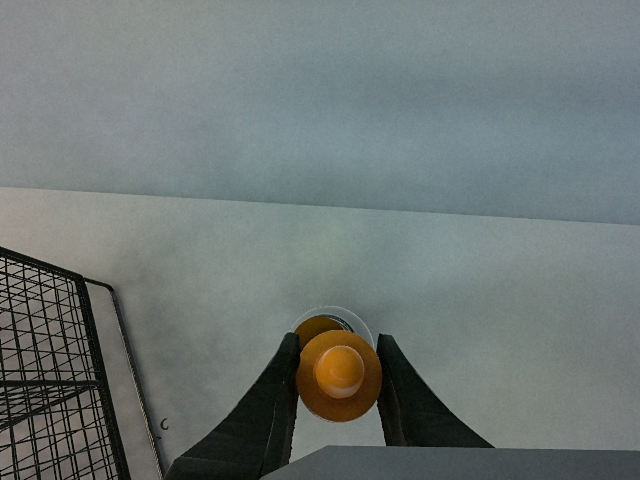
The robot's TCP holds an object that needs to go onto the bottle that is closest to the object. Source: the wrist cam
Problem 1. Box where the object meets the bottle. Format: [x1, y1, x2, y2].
[180, 230, 430, 480]
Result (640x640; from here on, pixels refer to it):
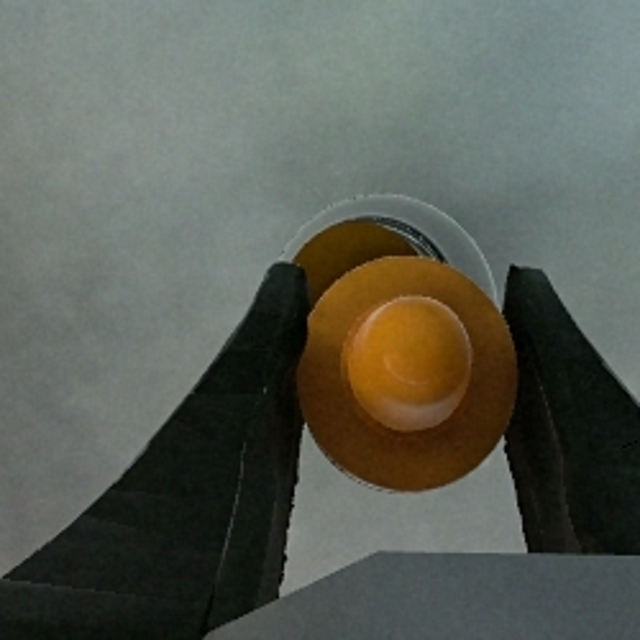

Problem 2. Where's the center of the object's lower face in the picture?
(401, 377)

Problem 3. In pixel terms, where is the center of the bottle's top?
(356, 298)

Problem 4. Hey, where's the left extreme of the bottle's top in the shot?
(280, 299)

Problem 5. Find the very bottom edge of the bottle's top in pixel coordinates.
(356, 381)

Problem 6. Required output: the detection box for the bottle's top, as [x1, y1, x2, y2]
[281, 221, 432, 380]

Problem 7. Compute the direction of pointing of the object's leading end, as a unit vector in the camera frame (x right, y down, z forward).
[0.00, 0.42, 0.91]

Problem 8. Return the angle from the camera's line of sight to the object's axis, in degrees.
4

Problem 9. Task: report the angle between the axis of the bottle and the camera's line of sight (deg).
5

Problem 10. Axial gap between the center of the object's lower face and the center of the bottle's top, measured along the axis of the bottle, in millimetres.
Can't tell exactly when looking along the axis: about 2 to 19 mm. A look from the side would help.

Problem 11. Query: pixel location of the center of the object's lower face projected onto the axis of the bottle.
(352, 296)

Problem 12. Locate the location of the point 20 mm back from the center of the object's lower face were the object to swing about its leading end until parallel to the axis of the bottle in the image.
(396, 383)

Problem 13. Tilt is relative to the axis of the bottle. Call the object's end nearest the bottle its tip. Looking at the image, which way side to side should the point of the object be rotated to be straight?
Right

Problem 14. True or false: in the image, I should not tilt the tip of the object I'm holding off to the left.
True

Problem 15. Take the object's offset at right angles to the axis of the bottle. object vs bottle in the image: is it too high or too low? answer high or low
low

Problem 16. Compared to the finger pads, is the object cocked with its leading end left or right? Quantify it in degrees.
1° left

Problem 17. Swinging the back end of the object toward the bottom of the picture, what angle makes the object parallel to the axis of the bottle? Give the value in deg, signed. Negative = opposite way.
6

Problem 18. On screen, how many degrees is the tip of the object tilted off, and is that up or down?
6°, down
